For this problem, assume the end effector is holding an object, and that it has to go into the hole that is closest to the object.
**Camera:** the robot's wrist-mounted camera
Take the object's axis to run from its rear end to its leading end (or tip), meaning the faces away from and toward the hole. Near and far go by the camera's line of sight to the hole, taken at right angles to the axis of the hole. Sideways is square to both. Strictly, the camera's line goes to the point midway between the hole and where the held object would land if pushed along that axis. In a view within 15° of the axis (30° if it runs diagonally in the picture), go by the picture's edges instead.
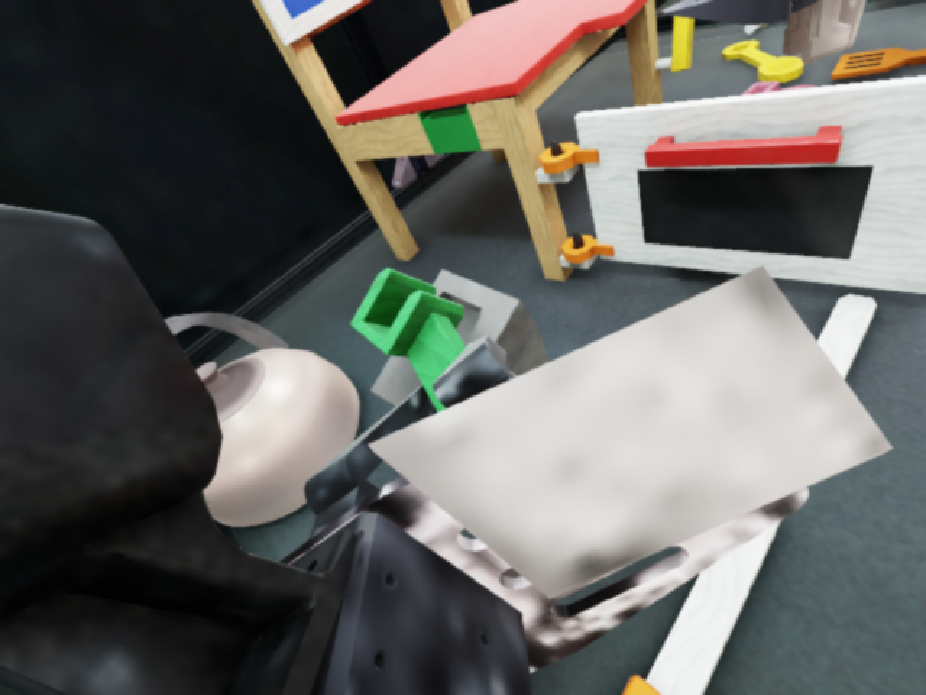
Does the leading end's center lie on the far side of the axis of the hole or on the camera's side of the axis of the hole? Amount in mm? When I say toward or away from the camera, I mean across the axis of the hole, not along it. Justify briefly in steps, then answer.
Leading end at (434, 322), hole at (445, 327)
Gap along the axis ≈ 15.3 mm
Pushed straight in, it lands at (447, 333)
Its miss has a component of 5.4 px towards the camera
Scale that way ≈ 1.66 px/mm
Offset = 5.4 / 1.66 = 3.3 mm
Answer: 3.3 mm to the camera's side
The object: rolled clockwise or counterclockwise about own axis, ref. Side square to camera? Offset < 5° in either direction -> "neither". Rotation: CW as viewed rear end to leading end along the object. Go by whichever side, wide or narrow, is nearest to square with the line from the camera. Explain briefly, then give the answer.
Across its leading end, its midline runs from (419, 347) to (449, 297)
Square to the camera, that would run from (427, 351) to (441, 293)
So it's rolled about 20° clockwise
Answer: clockwise
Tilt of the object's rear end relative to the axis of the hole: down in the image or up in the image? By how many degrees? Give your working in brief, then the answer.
Leading end at (434, 322)
30 mm back along its center line: (398, 313)
If it were straight, that would be at (403, 295)
The difference has a component of 16.7 px down in the image
At about 2.39 px/mm, that's 16.7 / 2.39 = 7.0 mm
Its rear end leans asin(7.0 / 30) = 13° that way, so its leading end points up in the image
Answer: 13° down
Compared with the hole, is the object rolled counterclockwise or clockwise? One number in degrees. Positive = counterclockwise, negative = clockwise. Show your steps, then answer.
Across its leading end, its midline runs from (419, 347) to (449, 297)
Matched to the hole, that would run from (423, 349) to (446, 294)
So it's rolled about 10° clockwise
Answer: -10
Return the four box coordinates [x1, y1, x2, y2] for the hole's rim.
[408, 290, 484, 368]
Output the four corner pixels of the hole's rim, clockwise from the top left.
(440, 290), (484, 309), (450, 368), (408, 345)
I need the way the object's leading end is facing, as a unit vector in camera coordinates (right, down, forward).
[0.45, 0.08, 0.89]
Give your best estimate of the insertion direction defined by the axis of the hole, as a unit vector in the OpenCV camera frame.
[0.38, 0.33, 0.87]
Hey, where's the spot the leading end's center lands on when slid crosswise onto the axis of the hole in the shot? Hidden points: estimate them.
(432, 316)
